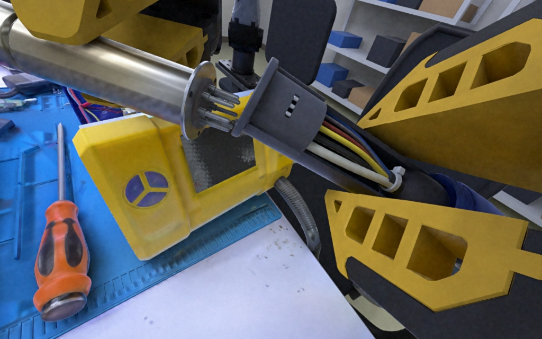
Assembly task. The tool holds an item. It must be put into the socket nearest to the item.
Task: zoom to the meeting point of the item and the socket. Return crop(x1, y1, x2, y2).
crop(80, 20, 300, 240)
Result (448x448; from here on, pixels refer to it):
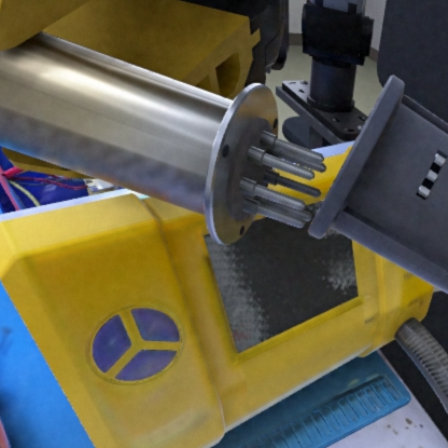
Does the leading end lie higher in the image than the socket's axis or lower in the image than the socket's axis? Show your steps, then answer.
Leading end at (315,193), socket at (347,156)
Gap along the axis ≈ 2.0 mm
Pushed straight in, it lands at (325,198)
Its miss has a component of 47.3 px toward the bottom of the picture
Scale that way ≈ 5.67 px/mm
Offset = 47.3 / 5.67 = 8.3 mm
Answer: Lower
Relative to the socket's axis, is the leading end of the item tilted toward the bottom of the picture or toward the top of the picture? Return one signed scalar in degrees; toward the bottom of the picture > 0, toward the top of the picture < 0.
-11
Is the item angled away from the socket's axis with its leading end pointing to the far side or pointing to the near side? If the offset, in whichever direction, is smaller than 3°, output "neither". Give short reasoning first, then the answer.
If it were straight, the item would be seen about 91° from end-on
It's seen about 100° from end-on
Its rear end leans 100 - 91 = 9° to the far side, so its leading end points to the near side
Answer: Near side
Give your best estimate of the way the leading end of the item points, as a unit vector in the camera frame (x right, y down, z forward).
[0.95, 0.32, 0.06]
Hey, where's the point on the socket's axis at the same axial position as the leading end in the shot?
(337,150)
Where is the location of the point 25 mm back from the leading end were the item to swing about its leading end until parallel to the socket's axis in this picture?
(182,116)
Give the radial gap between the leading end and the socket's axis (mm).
8.8
